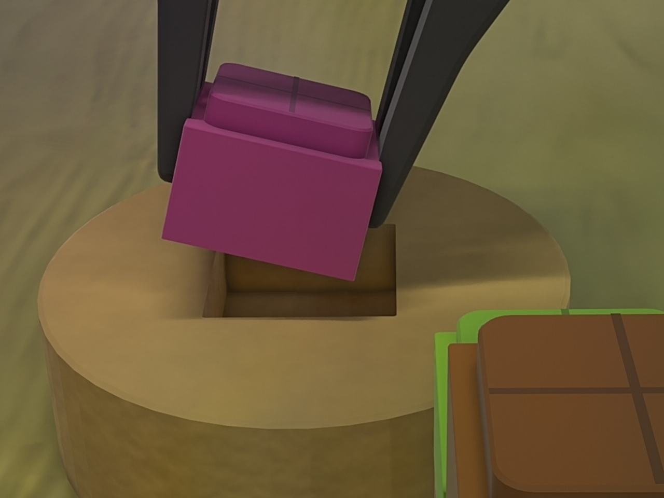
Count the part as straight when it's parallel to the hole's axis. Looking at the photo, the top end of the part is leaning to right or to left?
right
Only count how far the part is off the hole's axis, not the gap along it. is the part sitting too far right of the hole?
no
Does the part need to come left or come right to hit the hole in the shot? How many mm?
Right, 6.7 mm
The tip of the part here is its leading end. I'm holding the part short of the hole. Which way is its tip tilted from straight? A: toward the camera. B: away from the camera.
A
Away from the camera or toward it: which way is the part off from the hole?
toward
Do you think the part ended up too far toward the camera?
Yes
